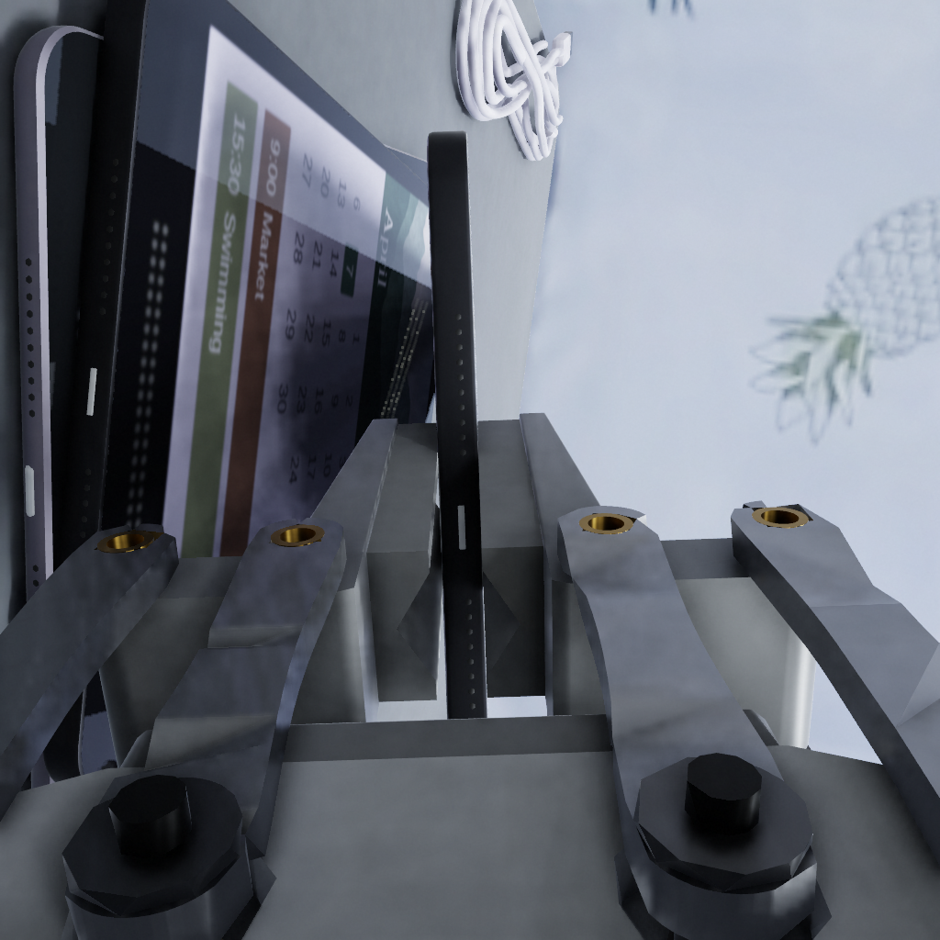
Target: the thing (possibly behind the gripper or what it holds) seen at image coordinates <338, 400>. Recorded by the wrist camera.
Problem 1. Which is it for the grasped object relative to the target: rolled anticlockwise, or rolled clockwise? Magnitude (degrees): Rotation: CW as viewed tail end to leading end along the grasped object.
Clockwise, 3 degrees

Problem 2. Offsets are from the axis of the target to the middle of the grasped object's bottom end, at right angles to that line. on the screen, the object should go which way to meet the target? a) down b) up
b

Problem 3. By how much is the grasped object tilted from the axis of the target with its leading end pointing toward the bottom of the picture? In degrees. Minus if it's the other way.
+10

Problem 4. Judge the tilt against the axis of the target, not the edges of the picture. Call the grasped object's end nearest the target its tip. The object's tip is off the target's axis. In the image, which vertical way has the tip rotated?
Down

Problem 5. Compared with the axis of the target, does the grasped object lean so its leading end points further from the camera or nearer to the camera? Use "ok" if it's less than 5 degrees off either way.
Nearer

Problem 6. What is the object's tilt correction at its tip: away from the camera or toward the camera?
The tip needs 11° away from the camera.

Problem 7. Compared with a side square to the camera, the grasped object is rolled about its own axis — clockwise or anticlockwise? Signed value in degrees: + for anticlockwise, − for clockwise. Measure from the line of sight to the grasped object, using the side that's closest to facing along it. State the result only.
+3

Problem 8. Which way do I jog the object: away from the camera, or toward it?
toward

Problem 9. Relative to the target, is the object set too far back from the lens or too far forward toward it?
Too far back from the lens, 19.3 mm.
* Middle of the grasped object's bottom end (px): [455, 496]
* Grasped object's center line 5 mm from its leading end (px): [474, 496]
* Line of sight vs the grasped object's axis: 88 degrees
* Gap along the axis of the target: 28.8 mm
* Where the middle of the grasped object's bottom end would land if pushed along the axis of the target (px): [352, 481]
